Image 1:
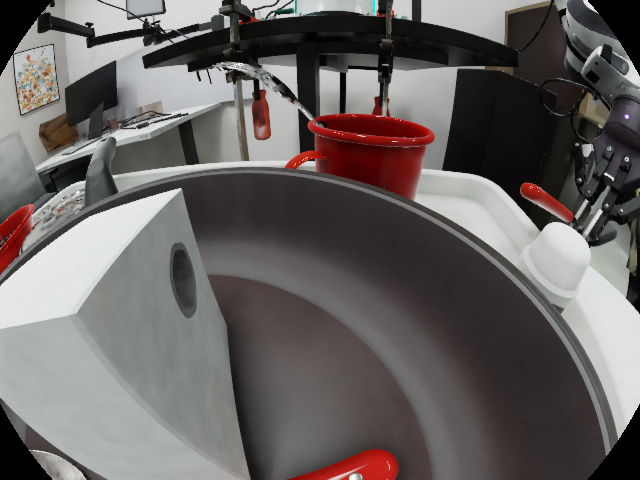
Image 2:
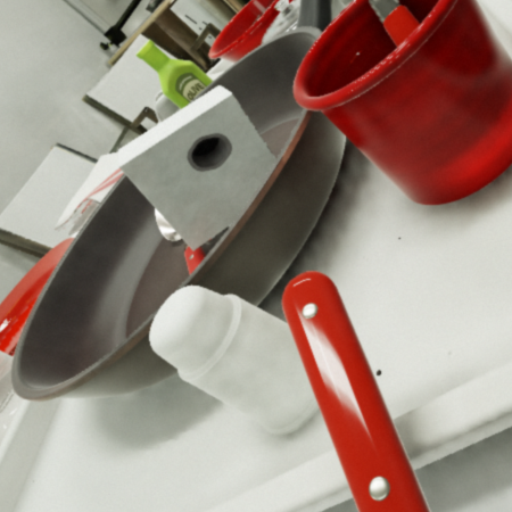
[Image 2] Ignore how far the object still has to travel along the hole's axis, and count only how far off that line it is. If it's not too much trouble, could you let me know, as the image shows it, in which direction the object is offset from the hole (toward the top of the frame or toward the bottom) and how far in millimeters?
Toward the top of the frame, 2.6 mm
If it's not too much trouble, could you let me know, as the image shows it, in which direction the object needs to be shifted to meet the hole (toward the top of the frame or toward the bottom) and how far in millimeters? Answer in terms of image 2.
Toward the bottom of the frame, 2.6 mm
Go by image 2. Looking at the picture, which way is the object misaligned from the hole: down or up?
Up
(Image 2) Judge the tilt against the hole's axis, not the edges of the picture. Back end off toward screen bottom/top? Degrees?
Toward screen bottom, 22°
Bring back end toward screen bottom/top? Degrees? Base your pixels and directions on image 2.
Toward screen top, 22°
